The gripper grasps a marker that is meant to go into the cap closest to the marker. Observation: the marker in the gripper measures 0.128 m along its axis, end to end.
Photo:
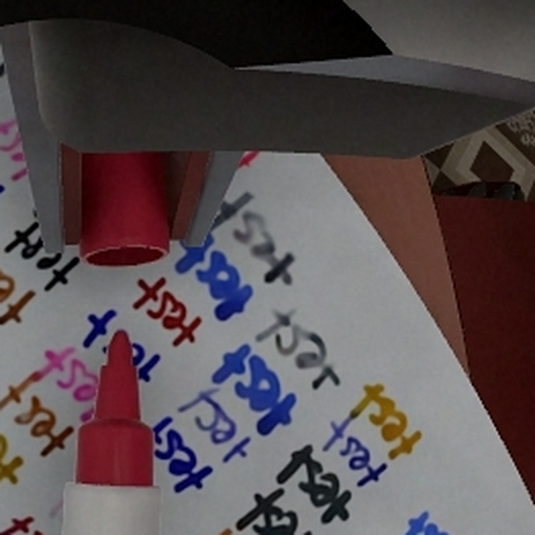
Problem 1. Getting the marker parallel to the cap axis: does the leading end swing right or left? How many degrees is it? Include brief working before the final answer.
Leading end at (121, 329)
30 mm back along its center line: (112, 503)
If it were straight, that would be at (133, 501)
The difference has a component of 20.4 px left
At about 5.84 px/mm, that's 20.4 / 5.84 = 3.5 mm
Its rear end leans asin(3.5 / 30) = 7° that way, so its leading end points right
Answer: Left, 7 degrees

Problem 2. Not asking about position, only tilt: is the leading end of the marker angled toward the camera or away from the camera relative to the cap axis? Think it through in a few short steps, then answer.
If it were straight, the marker would be seen about 83° from end-on
It's seen about 77° from end-on
Its rear end leans 83 - 77 = 6° toward the camera, so its leading end points away from the camera
Answer: Away

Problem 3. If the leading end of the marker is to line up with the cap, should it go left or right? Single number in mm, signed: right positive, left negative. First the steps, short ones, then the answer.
Leading end at (121, 329), cap at (125, 257)
Gap along the axis ≈ 13.1 mm
Pushed straight in, it lands at (115, 255)
Its miss has a component of 9.1 px left
Scale that way ≈ 5.61 px/mm
Offset = 9.1 / 5.61 = 1.6 mm
Answer: 1.6

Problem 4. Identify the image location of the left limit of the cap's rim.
(86, 260)

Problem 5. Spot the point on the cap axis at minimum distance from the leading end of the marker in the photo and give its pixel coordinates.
(130, 329)
